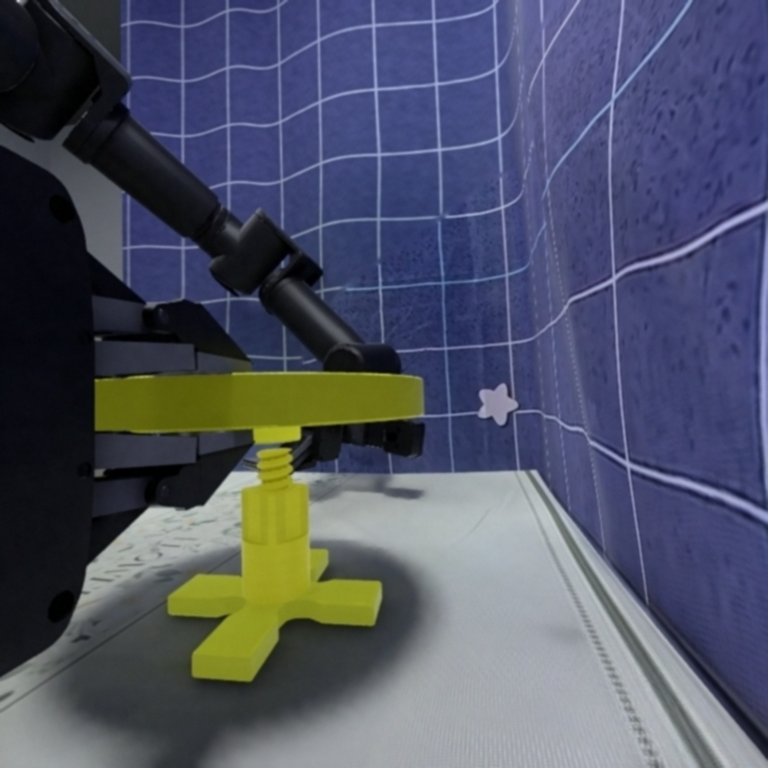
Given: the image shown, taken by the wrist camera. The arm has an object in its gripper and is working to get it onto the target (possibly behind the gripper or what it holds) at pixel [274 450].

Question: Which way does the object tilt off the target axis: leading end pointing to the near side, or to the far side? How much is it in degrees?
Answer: 1° to the near side
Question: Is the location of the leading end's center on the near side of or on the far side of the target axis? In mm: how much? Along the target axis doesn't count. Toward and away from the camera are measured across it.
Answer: Can't tell exactly from this view: somewhere between 25.0 mm to the near side and 4.0 mm to the near side. A closer look or another angle would help.
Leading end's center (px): [266, 440]
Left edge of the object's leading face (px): [230, 442]
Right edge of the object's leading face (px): [300, 438]
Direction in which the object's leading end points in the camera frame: [0.03, 1.00, -0.05]
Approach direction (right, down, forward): [0.03, 1.00, -0.03]
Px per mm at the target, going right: 1.6
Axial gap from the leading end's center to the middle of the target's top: 7.2 mm
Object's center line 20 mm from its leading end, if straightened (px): [265, 408]
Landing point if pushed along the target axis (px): [266, 452]
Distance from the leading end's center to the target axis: 10.0 mm
